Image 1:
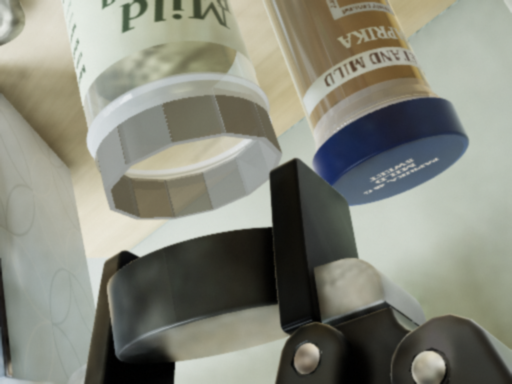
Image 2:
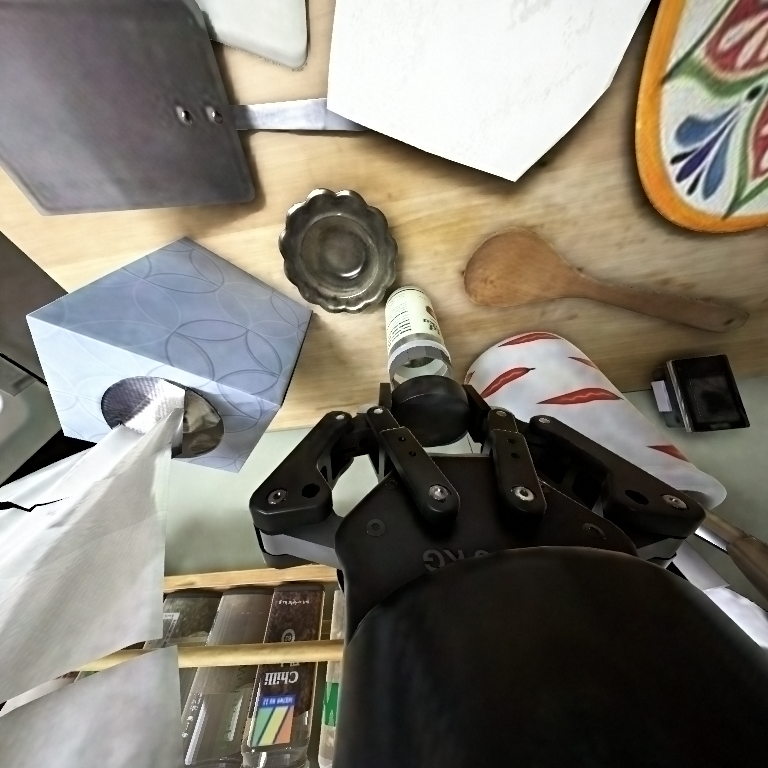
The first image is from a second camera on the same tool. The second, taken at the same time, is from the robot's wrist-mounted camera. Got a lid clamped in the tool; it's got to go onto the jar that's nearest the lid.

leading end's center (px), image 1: (219, 270)
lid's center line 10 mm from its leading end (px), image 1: (227, 312)
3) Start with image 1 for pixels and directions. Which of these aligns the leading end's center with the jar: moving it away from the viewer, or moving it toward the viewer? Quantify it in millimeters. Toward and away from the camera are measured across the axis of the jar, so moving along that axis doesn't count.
0.1 mm toward
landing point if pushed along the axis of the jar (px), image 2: (421, 380)
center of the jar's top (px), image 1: (196, 182)
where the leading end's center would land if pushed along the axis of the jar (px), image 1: (195, 182)
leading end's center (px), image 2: (426, 405)
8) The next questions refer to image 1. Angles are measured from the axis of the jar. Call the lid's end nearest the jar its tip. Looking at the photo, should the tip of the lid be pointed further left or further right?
It should be pointed further left.
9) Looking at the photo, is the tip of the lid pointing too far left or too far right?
It's pointing too far right.
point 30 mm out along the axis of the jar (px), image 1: (227, 296)
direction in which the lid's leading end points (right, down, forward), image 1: [-0.22, -0.89, 0.40]
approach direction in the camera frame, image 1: [-0.28, -0.89, 0.37]
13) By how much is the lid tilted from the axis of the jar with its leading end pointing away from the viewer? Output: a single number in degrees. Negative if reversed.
2
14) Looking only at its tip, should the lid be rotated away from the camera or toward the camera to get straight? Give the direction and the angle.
Toward the camera, 2°
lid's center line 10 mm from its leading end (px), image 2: (428, 416)
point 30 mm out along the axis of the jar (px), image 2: (428, 413)
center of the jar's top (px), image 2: (421, 380)
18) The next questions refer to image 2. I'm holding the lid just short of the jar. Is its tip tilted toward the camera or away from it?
Away from the camera.
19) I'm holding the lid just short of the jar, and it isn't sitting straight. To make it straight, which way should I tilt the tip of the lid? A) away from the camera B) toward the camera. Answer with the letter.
B
